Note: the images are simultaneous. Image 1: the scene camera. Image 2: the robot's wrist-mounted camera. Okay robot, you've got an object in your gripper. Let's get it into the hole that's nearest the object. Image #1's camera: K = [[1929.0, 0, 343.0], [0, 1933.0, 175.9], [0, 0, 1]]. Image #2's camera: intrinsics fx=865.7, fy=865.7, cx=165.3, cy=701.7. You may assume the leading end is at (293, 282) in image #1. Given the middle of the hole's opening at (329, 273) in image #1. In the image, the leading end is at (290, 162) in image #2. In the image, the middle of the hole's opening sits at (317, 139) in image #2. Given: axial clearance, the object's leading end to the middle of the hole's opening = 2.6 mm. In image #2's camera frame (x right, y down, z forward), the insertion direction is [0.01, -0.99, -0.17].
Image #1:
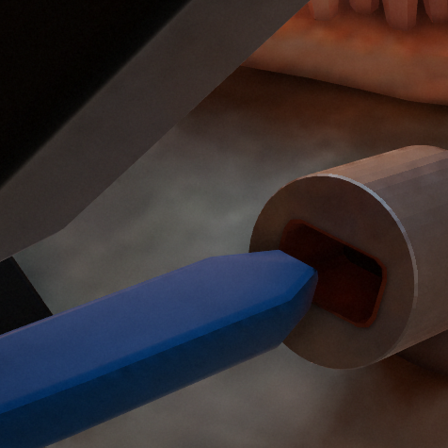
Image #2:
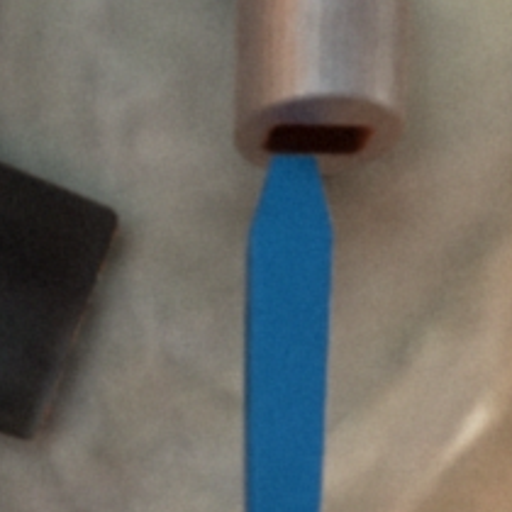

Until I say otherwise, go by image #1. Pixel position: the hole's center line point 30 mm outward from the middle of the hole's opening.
(212, 316)
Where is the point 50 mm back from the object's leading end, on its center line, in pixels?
(80, 367)
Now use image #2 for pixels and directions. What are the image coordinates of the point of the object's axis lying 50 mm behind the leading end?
(283, 445)
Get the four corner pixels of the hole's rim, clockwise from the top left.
(272, 123), (373, 126), (358, 154), (263, 152)
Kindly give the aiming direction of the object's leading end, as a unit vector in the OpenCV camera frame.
[0.00, -0.98, -0.19]
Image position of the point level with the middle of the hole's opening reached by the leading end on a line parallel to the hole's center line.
(291, 146)
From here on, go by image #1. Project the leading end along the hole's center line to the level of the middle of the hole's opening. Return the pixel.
(302, 278)
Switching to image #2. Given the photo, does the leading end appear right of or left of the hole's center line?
Left
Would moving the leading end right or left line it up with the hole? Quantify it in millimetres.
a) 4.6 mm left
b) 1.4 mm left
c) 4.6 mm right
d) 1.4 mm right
c
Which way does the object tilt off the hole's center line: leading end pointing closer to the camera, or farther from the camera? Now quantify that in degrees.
Closer, 1°
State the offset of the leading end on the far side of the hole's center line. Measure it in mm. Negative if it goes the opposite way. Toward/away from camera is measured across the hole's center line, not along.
2.1
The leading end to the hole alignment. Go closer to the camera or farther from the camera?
Closer
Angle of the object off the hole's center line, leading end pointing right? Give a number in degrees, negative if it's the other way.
0
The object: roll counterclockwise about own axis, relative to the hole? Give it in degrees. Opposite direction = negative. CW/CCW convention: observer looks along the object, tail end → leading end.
-1
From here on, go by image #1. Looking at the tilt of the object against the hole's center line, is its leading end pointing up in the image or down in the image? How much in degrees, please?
Up, 1°
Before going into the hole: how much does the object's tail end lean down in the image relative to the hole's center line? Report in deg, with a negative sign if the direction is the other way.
1
